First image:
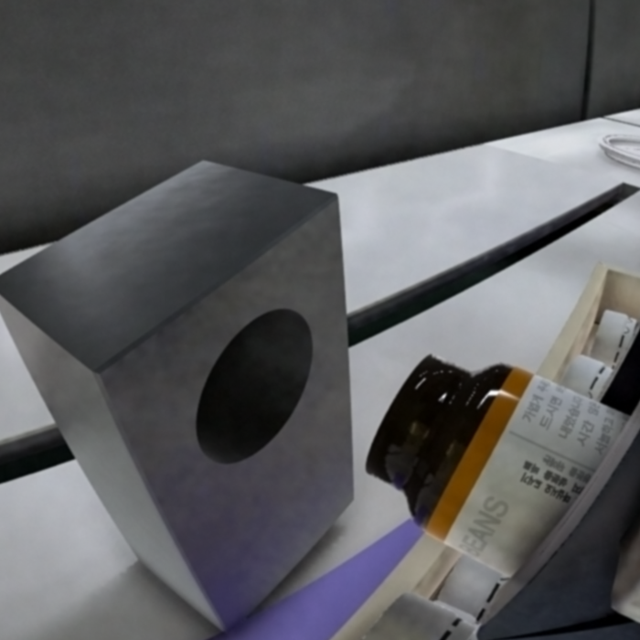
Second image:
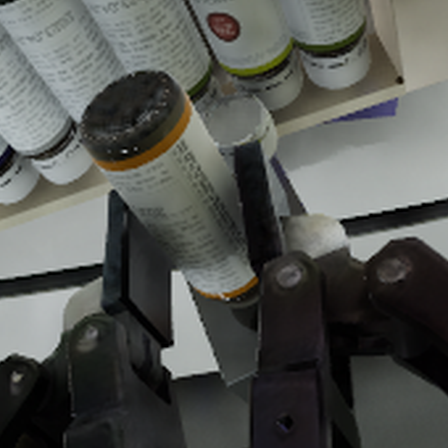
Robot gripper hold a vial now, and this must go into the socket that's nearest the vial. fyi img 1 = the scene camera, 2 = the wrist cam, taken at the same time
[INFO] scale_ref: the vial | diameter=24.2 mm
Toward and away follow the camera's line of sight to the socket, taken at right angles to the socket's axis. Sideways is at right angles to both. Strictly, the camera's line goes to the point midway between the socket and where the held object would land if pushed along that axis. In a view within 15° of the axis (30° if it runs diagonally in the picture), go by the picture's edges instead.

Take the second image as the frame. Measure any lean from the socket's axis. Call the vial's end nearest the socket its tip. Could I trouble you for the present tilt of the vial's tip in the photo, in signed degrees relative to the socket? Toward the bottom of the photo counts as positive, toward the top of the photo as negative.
+6°

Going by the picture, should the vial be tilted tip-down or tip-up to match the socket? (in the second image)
tip-up

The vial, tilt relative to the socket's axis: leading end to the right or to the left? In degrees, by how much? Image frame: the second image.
3 deg right

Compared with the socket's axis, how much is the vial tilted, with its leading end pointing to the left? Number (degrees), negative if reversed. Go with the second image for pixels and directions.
-3

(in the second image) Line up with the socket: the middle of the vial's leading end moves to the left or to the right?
right

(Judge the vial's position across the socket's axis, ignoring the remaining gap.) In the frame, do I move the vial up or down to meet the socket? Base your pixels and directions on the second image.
up

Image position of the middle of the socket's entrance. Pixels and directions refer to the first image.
x=259, y=389

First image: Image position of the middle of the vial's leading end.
x=403, y=415

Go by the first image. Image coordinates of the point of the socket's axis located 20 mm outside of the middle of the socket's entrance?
x=367, y=445

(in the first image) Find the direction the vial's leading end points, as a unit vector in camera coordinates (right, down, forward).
[-0.75, -0.32, 0.58]

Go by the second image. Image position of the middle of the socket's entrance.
x=268, y=292

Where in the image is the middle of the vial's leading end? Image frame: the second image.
x=242, y=279

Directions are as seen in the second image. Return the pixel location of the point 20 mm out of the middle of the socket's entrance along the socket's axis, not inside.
x=250, y=265

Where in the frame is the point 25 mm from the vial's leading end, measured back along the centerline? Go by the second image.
x=208, y=230

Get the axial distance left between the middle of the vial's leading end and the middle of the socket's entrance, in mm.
23.4

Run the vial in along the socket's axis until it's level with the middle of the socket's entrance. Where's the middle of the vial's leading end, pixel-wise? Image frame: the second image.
x=264, y=310

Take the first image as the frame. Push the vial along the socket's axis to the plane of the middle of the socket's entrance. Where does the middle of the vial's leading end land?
x=270, y=353

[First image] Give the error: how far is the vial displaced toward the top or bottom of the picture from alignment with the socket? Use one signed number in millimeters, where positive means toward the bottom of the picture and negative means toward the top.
-5.8 mm
